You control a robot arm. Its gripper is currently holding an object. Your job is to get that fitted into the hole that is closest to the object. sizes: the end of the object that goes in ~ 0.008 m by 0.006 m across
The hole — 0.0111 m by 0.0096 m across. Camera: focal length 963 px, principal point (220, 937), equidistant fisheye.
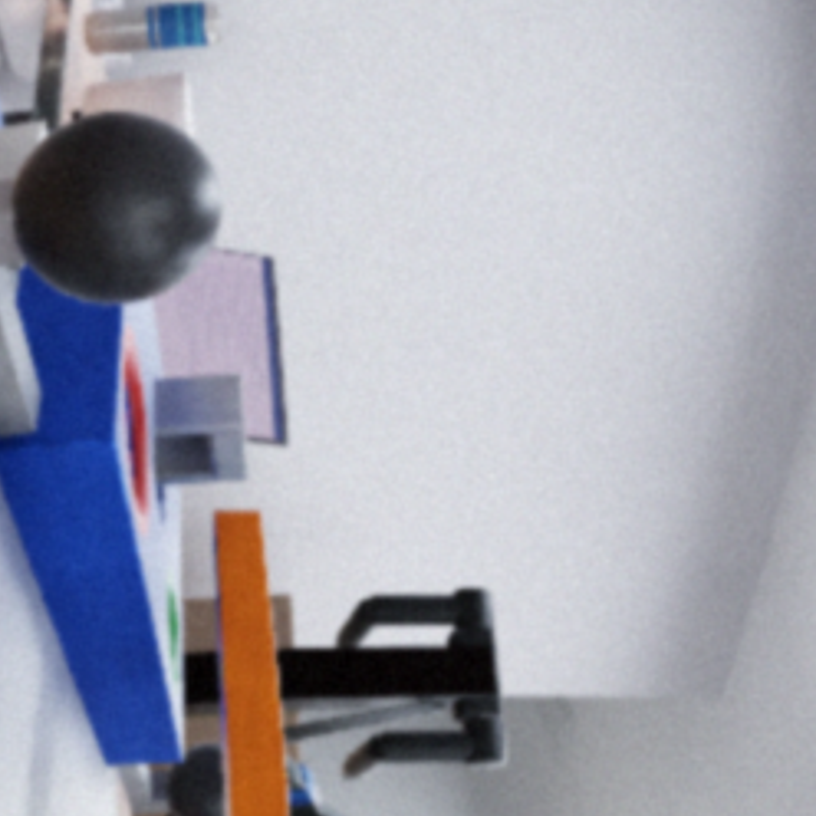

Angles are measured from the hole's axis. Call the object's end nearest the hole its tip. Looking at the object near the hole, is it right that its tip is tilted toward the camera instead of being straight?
No

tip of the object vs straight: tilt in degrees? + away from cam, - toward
+2°

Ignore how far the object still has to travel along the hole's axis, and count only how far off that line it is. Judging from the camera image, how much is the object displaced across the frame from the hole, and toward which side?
10 mm toward the right

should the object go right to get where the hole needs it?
no

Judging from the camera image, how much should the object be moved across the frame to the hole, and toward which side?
10 mm toward the left
